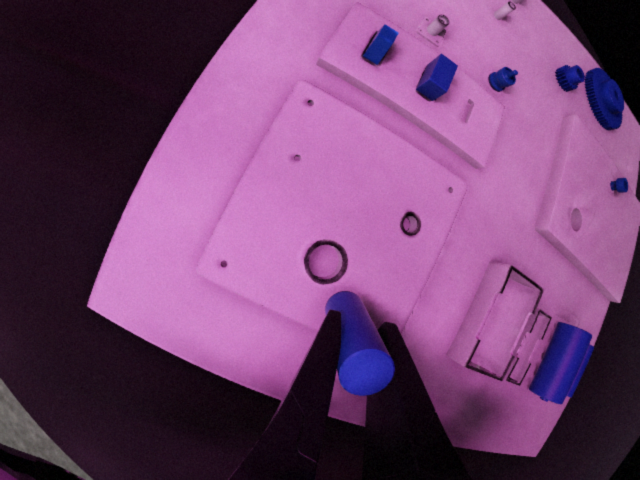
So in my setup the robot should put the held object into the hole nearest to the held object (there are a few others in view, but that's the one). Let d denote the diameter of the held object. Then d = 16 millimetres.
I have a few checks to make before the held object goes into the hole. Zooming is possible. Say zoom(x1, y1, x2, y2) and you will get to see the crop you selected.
zoom(260, 210, 440, 390)
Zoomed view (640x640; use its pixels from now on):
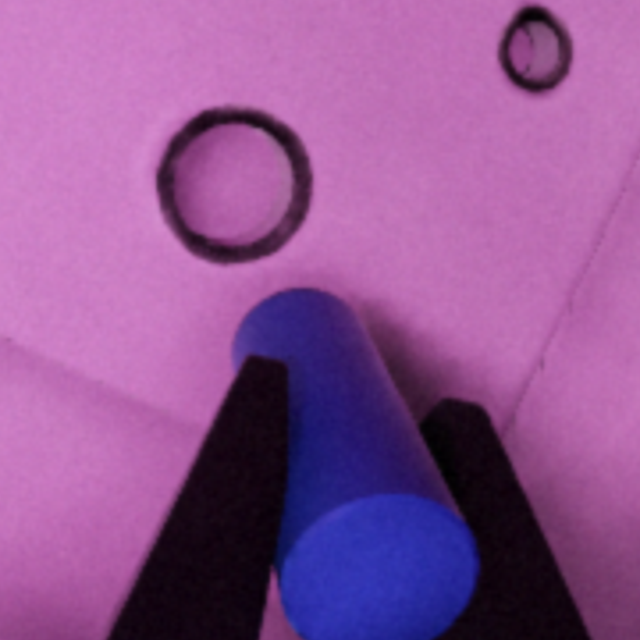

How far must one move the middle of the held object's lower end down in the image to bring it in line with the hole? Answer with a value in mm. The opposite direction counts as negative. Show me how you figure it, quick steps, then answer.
Leading end at (299, 350), hole at (234, 185)
Gap along the axis ≈ 28.6 mm
Pushed straight in, it lands at (242, 301)
Its miss has a component of 115.9 px down in the image
Scale that way ≈ 7.12 px/mm
Offset = 115.9 / 7.12 = 16.3 mm
Answer: -16.3

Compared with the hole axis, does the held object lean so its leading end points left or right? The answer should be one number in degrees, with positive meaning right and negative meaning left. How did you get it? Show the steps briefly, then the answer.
Leading end at (299, 350)
30 mm back along its center line: (342, 470)
If it were straight, that would be at (388, 428)
The difference has a component of 43.2 px left
At about 10.21 px/mm, that's 43.2 / 10.21 = 4.2 mm
Its rear end leans asin(4.2 / 30) = 8° that way, so its leading end points right
Answer: 8

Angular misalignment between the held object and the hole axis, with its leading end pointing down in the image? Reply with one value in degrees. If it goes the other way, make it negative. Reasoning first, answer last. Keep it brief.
Leading end at (299, 350)
30 mm back along its center line: (342, 470)
If it were straight, that would be at (388, 428)
The difference has a component of 40.4 px down in the image
At about 10.04 px/mm, that's 40.4 / 10.04 = 4.0 mm
Its rear end leans asin(4.0 / 30) = 8° that way, so its leading end points up in the image
Answer: -8

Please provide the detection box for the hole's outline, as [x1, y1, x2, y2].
[173, 124, 294, 246]

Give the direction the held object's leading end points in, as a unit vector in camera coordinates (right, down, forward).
[-0.06, -0.18, 0.98]

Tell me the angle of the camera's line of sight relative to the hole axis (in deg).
14°
